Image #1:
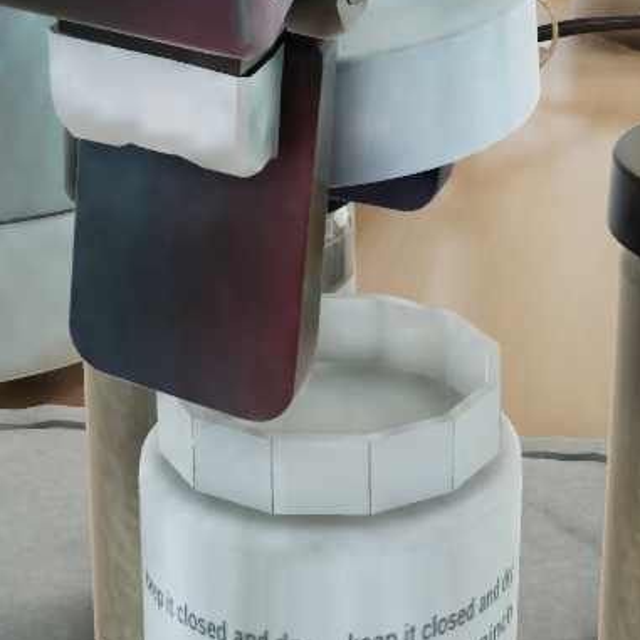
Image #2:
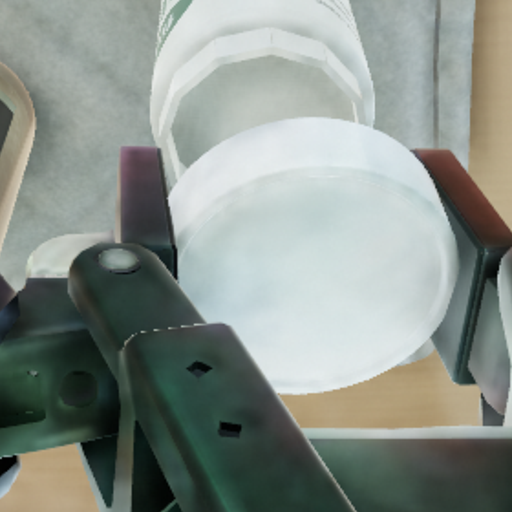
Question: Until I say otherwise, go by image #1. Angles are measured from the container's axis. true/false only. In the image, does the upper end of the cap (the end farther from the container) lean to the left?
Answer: true

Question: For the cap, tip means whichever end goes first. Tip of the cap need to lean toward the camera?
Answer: Yes

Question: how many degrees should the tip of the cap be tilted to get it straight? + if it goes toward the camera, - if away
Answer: +2°

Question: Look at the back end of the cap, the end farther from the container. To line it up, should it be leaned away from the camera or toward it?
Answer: Away

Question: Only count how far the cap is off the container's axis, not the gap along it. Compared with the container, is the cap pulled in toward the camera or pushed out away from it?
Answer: Pulled in

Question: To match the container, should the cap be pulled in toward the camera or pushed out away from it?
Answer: Pushed out
